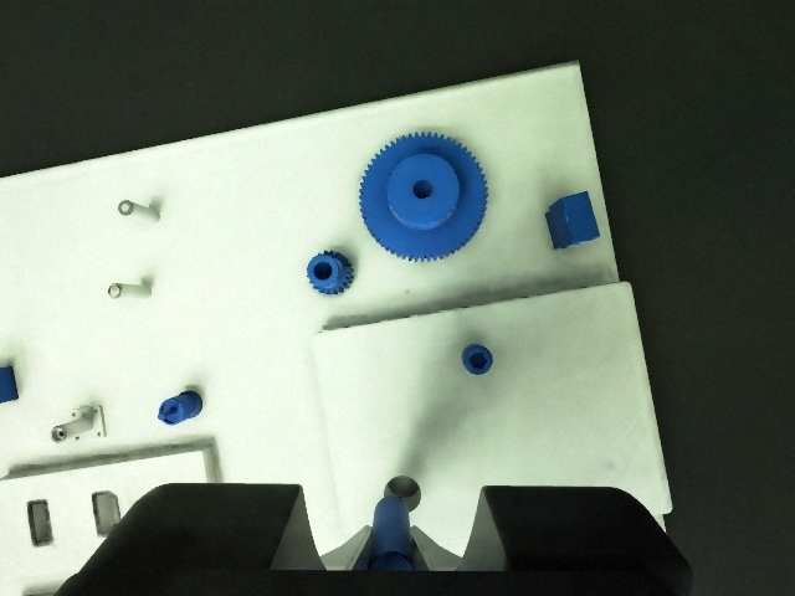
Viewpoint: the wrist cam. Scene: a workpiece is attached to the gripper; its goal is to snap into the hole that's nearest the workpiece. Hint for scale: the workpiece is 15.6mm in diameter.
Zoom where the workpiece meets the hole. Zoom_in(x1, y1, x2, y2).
zoom_in(310, 406, 500, 596)
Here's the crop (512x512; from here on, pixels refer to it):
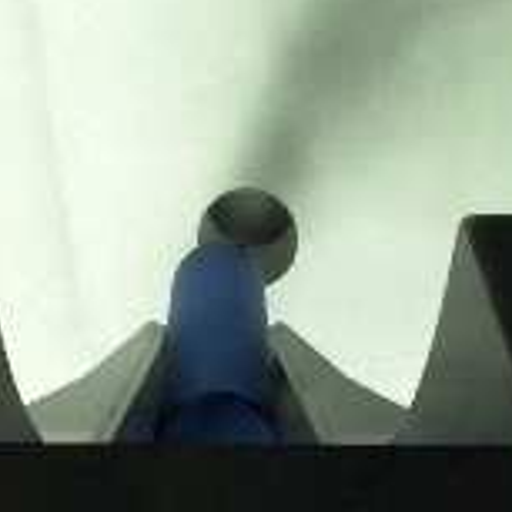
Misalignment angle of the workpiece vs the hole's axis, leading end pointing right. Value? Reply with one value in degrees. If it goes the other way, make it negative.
-3
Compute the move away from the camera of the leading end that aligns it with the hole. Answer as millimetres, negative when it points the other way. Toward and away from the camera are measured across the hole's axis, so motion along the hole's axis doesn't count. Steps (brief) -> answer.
Leading end at [217, 291], hole at [247, 238]
Gap along the axis ≈ 6.9 mm
Pushed straight in, it lands at [221, 268]
Its miss has a component of 33.4 px away from the camera
Scale that way ≈ 5.79 px/mm
Offset = 33.4 / 5.79 = 5.8 mm
Answer: -5.8
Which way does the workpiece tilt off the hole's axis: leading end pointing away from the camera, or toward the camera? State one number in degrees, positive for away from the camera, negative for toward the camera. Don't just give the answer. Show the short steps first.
If it were straight, the workpiece would be seen about 30° from end-on
It's seen about 21° from end-on
Its rear end leans 30 - 21 = 9° toward the camera, so its leading end points away from the camera
Answer: 9
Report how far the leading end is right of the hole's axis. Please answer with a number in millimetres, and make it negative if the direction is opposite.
-4.0
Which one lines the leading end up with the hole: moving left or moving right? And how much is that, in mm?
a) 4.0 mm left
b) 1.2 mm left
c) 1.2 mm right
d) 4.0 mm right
d
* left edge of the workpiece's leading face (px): [171, 285]
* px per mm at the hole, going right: 5.8
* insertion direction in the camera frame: [0.06, 0.02, 1.00]
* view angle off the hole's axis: 28 degrees
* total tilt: 10 degrees
